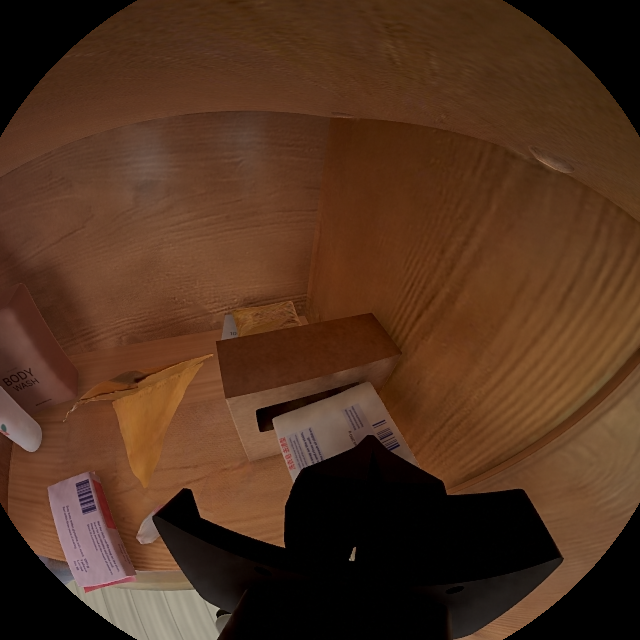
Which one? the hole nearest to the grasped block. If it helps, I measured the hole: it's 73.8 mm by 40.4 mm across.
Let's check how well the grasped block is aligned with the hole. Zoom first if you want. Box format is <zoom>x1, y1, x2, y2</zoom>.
<zoom>230, 320, 480, 570</zoom>
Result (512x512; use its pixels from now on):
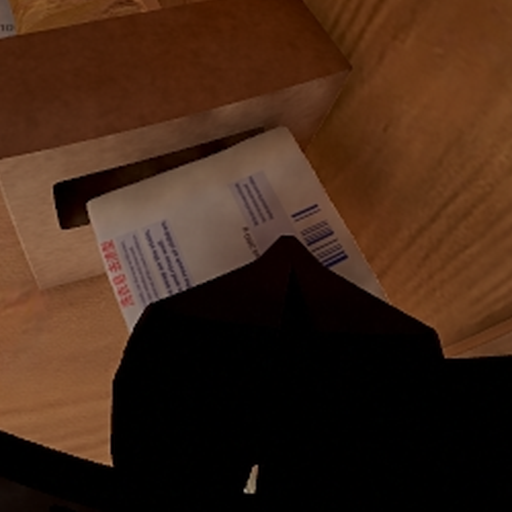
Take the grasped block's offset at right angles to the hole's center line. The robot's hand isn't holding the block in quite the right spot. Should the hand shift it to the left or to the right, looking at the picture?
It should shift it to the left.
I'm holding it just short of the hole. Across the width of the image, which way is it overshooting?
To the right.
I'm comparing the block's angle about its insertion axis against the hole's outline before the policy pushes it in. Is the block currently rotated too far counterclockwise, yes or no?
Yes.
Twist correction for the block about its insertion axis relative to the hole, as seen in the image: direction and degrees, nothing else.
clockwise 13.4°
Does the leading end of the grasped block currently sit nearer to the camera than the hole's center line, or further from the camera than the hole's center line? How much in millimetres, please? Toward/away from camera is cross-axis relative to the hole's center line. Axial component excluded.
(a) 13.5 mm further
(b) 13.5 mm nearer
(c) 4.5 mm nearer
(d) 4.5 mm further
d
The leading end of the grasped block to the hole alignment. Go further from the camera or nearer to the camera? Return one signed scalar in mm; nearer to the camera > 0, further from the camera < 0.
+4.5
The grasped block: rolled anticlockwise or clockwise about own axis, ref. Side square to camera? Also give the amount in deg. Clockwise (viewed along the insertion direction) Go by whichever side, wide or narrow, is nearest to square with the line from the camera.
4.9° clockwise
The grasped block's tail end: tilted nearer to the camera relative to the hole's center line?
yes
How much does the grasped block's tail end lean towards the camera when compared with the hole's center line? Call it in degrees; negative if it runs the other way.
+2.2
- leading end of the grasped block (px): [190, 183]
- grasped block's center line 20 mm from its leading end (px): [212, 232]
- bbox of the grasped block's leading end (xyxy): [83, 120, 281, 235]
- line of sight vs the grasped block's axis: 65.6°
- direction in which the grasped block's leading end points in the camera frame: [-0.37, -0.64, 0.68]
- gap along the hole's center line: 2.9 mm
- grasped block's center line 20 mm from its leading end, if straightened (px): [213, 232]
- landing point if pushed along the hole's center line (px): [187, 176]
